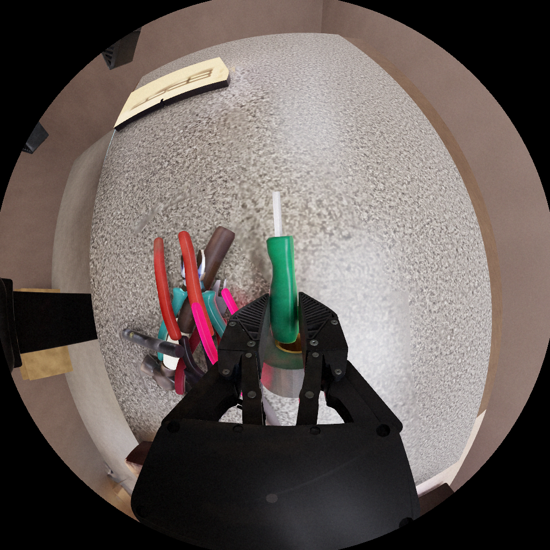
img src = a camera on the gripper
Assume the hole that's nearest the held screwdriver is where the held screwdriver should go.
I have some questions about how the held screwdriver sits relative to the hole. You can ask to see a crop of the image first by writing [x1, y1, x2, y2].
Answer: [210, 230, 360, 380]
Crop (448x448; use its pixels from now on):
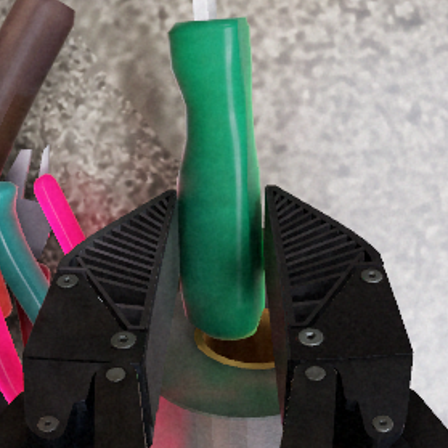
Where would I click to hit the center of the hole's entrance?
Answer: (250, 335)
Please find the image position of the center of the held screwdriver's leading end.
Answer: (229, 331)
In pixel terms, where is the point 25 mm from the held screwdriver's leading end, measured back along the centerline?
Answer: (225, 259)
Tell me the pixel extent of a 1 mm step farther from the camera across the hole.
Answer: 1.9
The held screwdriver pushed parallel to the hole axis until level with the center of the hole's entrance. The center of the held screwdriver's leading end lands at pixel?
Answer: (229, 336)
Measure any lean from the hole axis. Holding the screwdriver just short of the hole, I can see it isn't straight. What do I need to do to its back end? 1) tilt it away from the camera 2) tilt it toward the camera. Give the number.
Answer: 2
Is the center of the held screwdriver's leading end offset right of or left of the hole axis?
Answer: left
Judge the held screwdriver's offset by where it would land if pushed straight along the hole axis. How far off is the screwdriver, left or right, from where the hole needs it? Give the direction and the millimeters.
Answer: 7 mm left
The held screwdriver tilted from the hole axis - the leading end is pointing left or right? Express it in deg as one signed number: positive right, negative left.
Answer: 1
